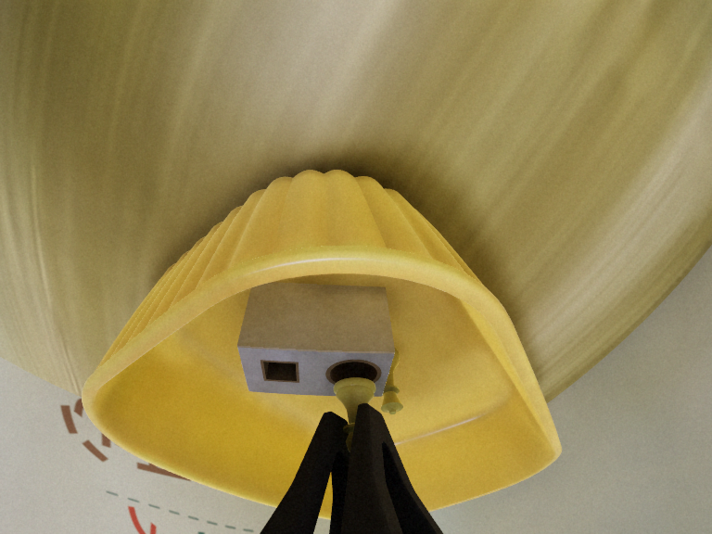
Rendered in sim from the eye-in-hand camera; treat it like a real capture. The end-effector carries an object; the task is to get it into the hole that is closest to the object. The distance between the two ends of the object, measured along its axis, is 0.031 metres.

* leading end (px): (354, 386)
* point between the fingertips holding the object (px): (352, 411)
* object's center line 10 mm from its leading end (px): (355, 408)
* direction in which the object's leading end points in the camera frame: [-0.05, -0.70, 0.72]
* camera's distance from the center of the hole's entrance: 14.4 cm
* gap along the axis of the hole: 2.9 mm
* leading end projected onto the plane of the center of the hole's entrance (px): (354, 380)
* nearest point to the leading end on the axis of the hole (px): (353, 380)
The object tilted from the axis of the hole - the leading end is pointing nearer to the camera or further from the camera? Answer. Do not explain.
nearer
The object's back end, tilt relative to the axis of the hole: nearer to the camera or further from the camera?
further
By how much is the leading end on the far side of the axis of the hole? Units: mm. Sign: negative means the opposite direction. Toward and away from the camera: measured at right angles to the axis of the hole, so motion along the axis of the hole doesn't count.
4.4
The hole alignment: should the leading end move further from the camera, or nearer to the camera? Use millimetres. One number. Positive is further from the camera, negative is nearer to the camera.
-4.4
